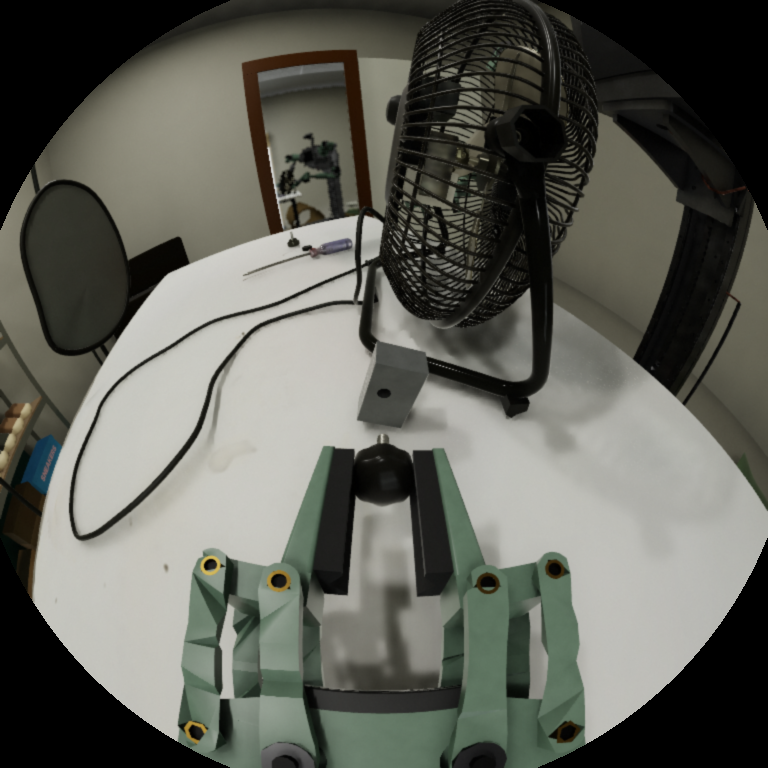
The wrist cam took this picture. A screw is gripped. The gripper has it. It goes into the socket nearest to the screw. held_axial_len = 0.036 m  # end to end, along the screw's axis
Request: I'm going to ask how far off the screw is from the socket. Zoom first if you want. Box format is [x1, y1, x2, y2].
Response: [330, 360, 480, 510]
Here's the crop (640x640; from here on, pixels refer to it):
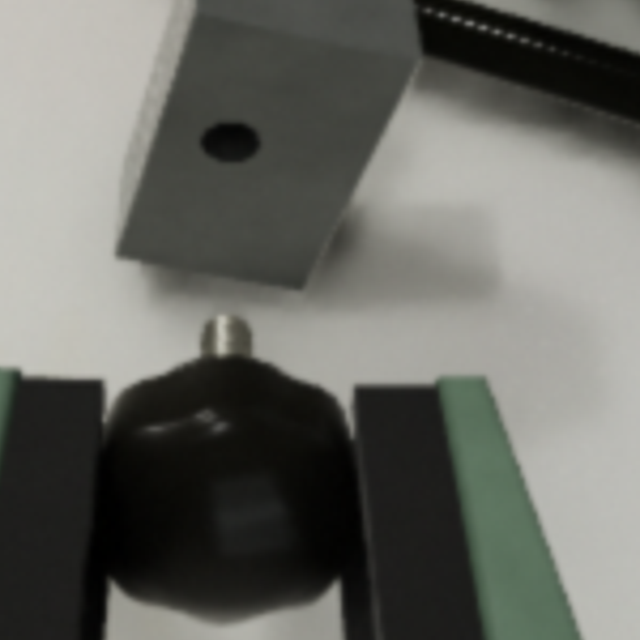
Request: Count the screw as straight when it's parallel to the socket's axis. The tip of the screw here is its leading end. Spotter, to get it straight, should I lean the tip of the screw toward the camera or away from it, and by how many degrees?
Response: Toward the camera, 22°
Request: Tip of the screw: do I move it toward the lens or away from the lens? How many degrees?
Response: Toward the lens, 22°
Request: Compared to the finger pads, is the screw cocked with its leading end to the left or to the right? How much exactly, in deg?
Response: 0°
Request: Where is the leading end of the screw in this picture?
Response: (226, 335)
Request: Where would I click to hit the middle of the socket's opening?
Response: (230, 142)
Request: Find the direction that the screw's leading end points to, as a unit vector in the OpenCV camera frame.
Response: [0.00, -0.37, 0.93]
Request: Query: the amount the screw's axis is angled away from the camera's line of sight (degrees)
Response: 33°
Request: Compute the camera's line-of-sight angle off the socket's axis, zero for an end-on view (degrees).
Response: 45°
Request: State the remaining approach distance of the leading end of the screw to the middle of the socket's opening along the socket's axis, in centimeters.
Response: 3.09 cm
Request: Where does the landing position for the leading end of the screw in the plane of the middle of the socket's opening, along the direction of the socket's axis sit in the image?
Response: (229, 140)
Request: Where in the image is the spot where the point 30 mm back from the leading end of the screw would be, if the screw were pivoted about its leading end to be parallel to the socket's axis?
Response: (223, 580)
